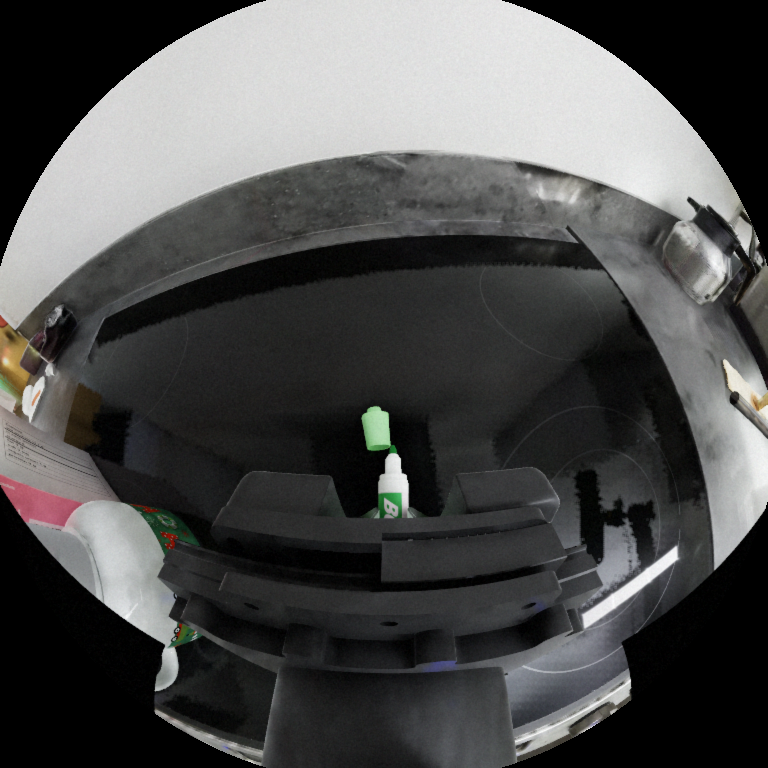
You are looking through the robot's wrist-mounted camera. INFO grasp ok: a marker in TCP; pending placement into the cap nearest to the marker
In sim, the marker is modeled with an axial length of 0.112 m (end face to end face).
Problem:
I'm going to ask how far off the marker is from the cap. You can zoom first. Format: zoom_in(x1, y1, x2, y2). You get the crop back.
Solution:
zoom_in(340, 400, 440, 500)
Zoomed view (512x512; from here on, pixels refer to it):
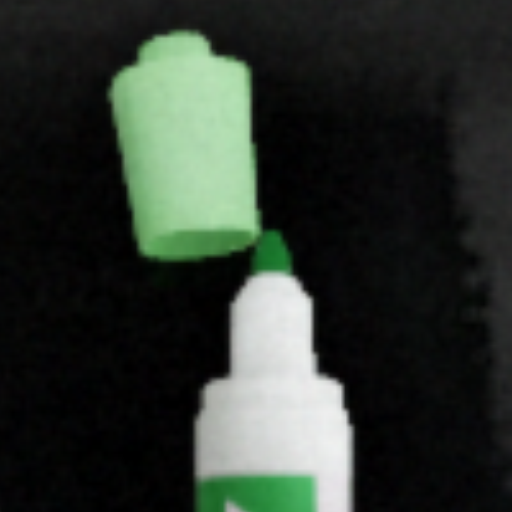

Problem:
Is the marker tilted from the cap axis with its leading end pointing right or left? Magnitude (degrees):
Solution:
right, 7.5°

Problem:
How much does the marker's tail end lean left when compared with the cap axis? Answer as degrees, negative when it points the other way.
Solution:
7.5

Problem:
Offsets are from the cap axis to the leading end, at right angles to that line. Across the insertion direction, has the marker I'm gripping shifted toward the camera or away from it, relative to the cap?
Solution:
It has shifted toward the camera.

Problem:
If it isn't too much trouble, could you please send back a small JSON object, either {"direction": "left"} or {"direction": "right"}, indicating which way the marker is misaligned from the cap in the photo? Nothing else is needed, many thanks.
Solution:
{"direction": "right"}

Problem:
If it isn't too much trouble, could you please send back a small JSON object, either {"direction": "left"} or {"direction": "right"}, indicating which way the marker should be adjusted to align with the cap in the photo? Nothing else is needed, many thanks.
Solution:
{"direction": "left"}
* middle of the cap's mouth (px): (199, 243)
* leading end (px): (271, 231)
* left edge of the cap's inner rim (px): (144, 250)
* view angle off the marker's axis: 73.5°
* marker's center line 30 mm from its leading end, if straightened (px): (307, 477)
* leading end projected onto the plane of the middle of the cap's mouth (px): (267, 205)
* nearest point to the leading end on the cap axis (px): (202, 267)
